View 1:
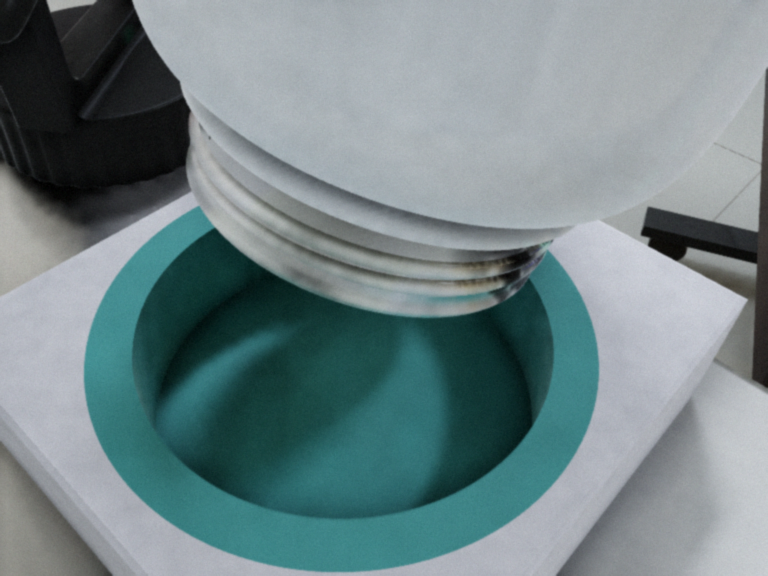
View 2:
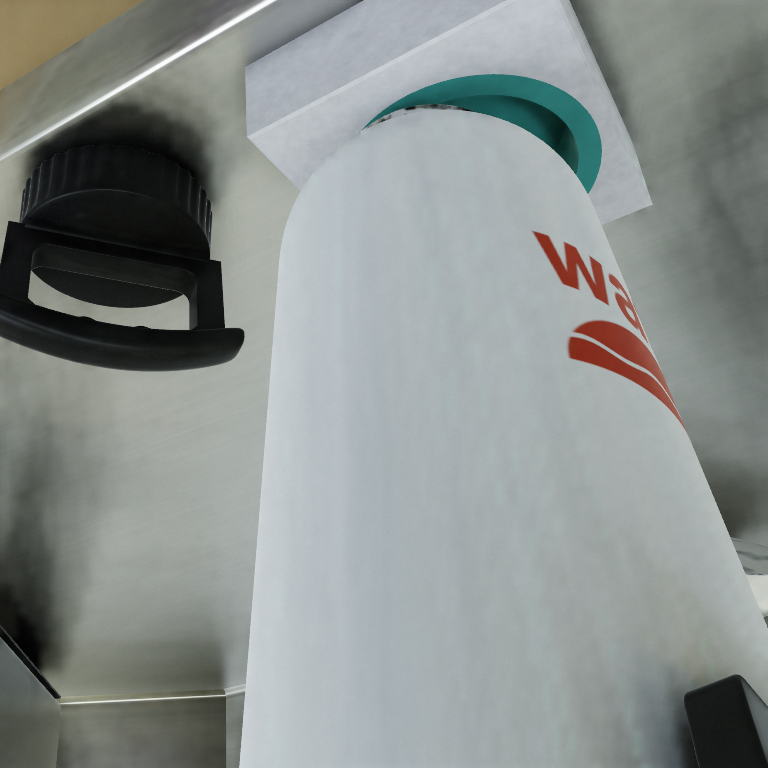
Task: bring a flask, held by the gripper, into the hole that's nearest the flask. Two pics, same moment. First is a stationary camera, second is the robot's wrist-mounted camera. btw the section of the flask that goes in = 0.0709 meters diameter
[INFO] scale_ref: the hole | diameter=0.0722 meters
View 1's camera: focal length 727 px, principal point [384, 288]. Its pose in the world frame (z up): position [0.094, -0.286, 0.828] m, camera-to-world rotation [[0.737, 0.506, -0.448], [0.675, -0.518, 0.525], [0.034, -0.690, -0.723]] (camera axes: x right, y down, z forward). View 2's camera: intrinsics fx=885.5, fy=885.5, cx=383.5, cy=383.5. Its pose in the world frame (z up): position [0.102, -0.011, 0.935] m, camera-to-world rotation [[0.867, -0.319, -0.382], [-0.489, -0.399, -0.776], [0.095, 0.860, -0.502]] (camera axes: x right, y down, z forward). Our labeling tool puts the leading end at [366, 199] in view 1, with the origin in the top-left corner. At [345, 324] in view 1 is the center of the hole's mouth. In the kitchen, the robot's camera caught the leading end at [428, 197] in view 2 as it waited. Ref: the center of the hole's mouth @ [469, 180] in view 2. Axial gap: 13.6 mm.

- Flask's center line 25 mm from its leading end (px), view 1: [411, 69]
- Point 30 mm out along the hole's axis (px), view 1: [345, 188]
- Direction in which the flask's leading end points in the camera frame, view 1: [-0.30, 0.75, 0.59]
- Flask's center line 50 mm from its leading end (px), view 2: [443, 291]
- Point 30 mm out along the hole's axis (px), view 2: [483, 251]
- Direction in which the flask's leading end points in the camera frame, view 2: [-0.04, -0.67, 0.74]
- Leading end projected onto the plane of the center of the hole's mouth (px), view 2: [423, 165]
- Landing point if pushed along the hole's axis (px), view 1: [365, 254]

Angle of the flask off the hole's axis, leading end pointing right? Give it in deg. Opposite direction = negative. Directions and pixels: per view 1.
-16

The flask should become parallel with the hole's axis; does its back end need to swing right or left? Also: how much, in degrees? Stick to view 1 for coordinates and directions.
Left, 16 degrees

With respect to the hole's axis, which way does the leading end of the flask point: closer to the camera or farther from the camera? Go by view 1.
Closer

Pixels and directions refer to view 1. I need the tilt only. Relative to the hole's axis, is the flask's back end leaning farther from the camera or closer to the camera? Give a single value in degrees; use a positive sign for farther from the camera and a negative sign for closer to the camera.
8

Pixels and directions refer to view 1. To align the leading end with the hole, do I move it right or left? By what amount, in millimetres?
Left, 3.4 mm

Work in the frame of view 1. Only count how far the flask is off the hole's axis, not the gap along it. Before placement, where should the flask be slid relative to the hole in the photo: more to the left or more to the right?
It should be slid more to the left.

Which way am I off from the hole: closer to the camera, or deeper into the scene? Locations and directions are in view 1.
Deeper into the scene.

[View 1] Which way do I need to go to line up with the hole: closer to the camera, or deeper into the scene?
Closer to the camera.

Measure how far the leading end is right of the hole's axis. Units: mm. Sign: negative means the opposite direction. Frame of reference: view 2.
-14.0

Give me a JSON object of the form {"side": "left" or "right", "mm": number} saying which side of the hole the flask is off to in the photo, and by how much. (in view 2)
{"side": "left", "mm": 14.0}

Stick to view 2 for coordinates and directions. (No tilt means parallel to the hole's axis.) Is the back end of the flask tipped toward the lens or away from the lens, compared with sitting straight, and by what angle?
Toward the lens, 18°
